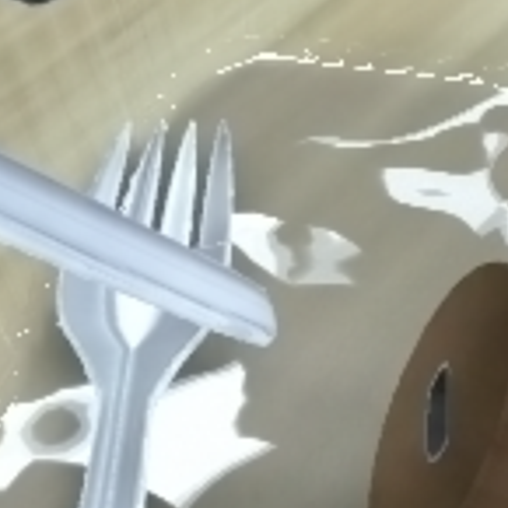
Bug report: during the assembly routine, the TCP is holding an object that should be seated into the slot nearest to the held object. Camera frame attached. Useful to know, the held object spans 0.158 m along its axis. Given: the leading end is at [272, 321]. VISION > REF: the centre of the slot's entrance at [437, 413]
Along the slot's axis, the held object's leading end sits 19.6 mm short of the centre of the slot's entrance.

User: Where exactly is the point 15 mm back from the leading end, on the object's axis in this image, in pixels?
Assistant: [154, 270]
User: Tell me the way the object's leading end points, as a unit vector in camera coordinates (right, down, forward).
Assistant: [0.84, 0.34, 0.43]
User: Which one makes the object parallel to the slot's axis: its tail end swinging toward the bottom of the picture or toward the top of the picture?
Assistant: down
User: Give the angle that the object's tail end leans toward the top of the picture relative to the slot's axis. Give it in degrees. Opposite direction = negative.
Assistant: +3
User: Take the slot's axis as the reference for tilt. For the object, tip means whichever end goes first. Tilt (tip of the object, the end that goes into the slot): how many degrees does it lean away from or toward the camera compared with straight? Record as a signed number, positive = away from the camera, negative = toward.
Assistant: 21°
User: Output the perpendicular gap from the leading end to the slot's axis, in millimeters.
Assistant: 3.4
